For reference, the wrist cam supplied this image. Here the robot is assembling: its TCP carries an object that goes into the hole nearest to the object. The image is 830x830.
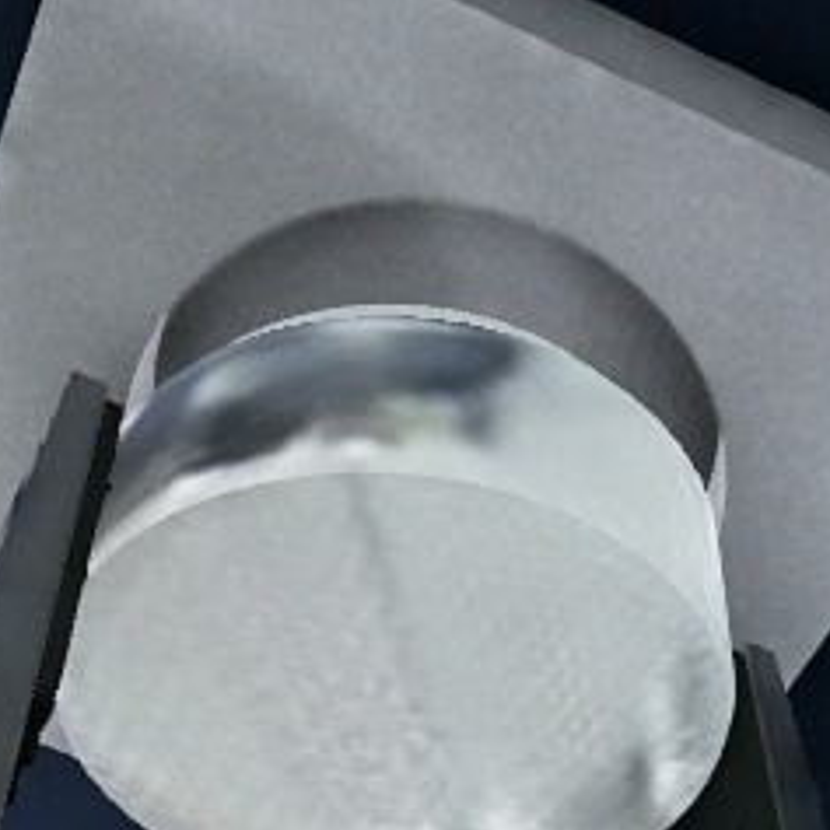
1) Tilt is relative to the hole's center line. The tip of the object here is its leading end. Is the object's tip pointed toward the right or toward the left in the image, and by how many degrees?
Toward the left, 5.5°
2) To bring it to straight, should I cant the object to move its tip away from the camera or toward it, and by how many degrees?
Tip away from the camera, 12.5°
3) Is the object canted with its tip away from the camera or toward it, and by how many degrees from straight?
Tip toward the camera, 12.5°
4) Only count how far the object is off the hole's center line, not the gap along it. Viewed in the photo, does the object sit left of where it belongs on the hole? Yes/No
Yes
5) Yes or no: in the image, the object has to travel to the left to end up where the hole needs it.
No
